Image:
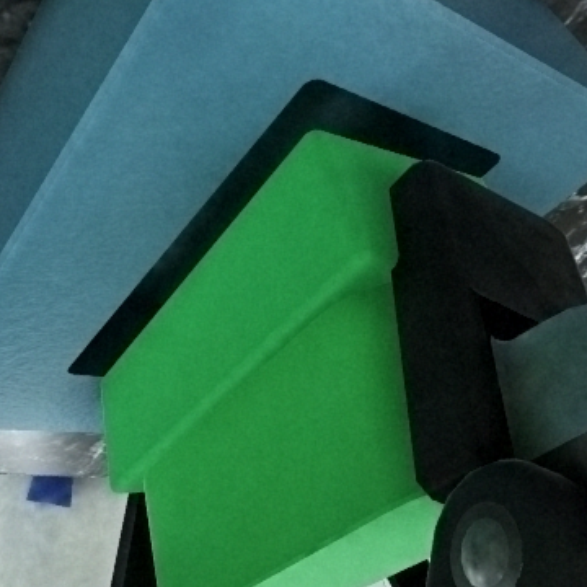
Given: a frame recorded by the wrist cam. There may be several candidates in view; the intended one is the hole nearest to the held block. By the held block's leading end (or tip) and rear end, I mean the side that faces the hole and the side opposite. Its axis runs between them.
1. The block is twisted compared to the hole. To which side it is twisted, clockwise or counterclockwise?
Counterclockwise

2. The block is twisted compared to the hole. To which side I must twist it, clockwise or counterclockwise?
Clockwise

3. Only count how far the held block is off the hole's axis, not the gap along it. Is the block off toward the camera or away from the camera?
away from the camera

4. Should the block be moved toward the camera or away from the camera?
toward the camera
